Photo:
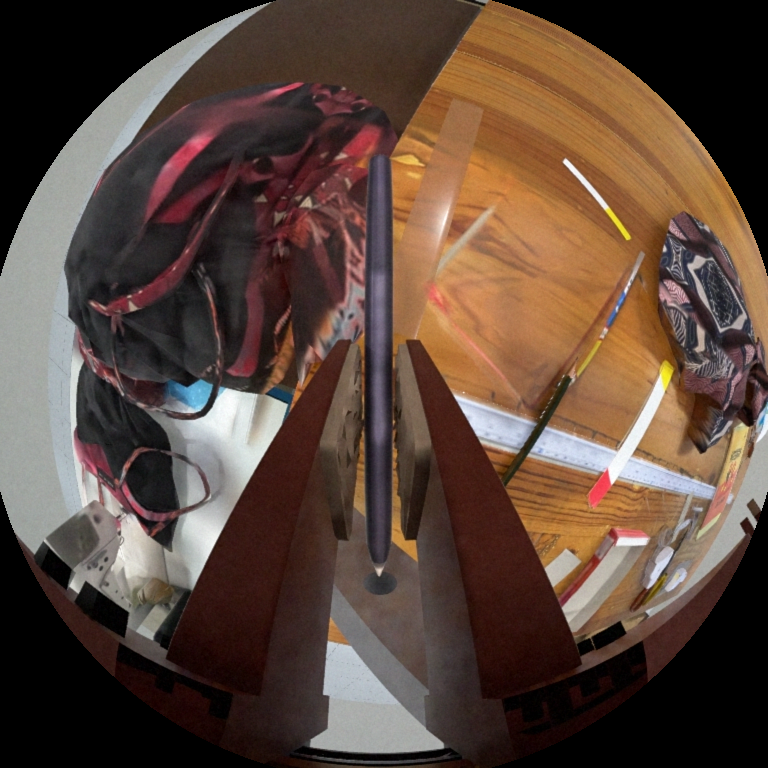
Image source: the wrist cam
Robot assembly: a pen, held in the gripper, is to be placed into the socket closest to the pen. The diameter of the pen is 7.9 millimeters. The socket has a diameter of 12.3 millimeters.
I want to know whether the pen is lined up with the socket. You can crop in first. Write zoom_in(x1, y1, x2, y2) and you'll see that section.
zoom_in(320, 500, 440, 620)
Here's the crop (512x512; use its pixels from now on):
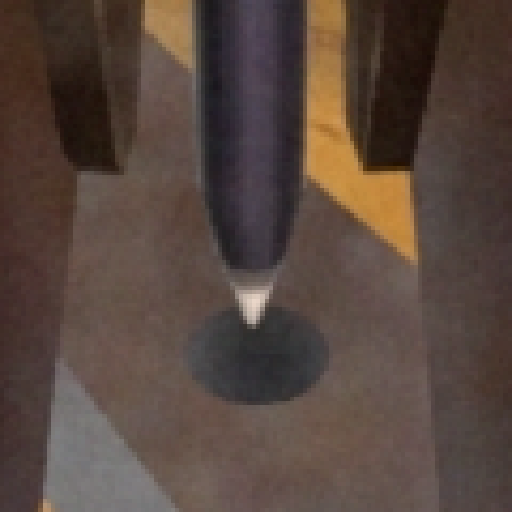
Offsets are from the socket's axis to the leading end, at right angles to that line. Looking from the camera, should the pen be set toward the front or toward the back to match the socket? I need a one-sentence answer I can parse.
It should be set toward the back.
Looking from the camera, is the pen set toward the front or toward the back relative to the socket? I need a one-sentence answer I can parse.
It is set toward the front.
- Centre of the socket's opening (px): [257, 353]
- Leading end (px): [252, 321]
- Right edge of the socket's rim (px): [330, 350]
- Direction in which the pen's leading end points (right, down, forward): [0.00, 0.99, 0.13]
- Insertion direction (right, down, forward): [0.01, 0.99, 0.15]
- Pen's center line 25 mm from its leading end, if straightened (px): [245, 91]
